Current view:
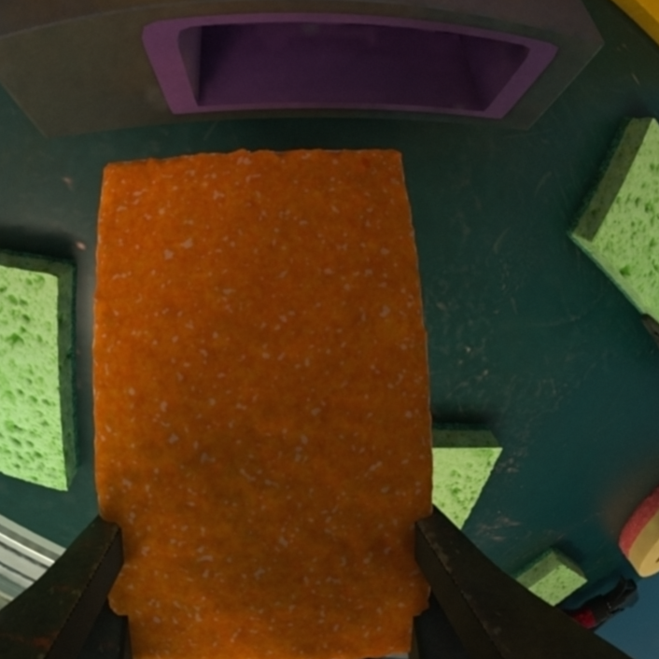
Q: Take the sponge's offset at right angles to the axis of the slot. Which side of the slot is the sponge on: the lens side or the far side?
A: the far side
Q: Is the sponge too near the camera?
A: No
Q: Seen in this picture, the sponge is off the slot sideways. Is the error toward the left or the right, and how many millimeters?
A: Toward the left, 26.7 mm
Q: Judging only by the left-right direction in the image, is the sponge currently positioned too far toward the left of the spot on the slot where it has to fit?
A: Yes
